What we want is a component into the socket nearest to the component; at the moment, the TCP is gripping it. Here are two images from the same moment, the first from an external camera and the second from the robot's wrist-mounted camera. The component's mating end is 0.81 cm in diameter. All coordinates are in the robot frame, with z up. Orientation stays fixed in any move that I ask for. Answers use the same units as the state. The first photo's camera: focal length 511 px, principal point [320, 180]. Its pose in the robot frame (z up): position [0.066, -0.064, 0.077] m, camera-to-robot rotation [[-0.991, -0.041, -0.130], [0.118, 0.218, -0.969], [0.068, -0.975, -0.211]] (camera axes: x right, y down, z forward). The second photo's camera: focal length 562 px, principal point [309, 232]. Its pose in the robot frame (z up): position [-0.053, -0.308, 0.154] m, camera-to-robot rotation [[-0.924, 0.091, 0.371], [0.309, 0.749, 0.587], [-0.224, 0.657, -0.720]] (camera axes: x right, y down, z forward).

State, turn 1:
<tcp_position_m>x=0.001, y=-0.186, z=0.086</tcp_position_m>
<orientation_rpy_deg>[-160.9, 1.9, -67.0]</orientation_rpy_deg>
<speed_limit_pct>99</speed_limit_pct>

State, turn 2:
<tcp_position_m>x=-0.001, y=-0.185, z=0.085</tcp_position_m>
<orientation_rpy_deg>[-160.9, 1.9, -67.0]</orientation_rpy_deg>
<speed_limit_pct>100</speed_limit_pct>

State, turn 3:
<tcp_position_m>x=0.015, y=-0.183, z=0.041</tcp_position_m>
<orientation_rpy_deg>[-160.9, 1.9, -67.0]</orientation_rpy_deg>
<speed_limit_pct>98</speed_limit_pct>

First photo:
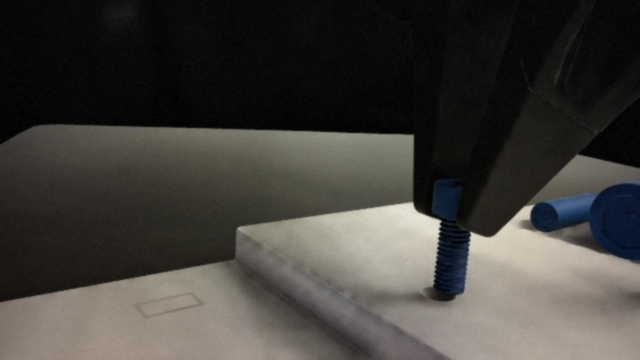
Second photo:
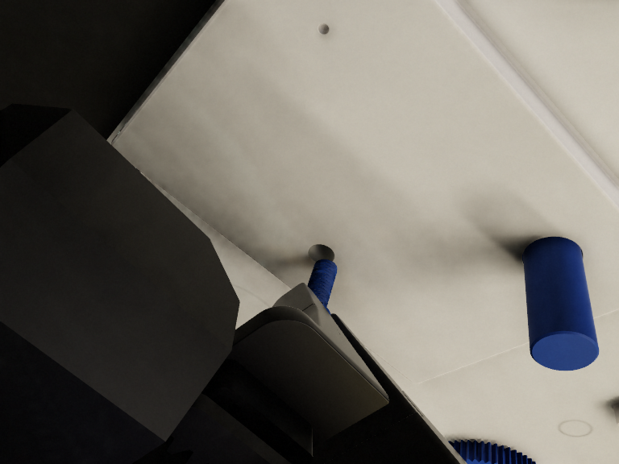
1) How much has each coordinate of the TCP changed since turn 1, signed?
x=0.014, y=0.003, z=-0.045
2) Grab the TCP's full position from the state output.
x=0.015, y=-0.183, z=0.041
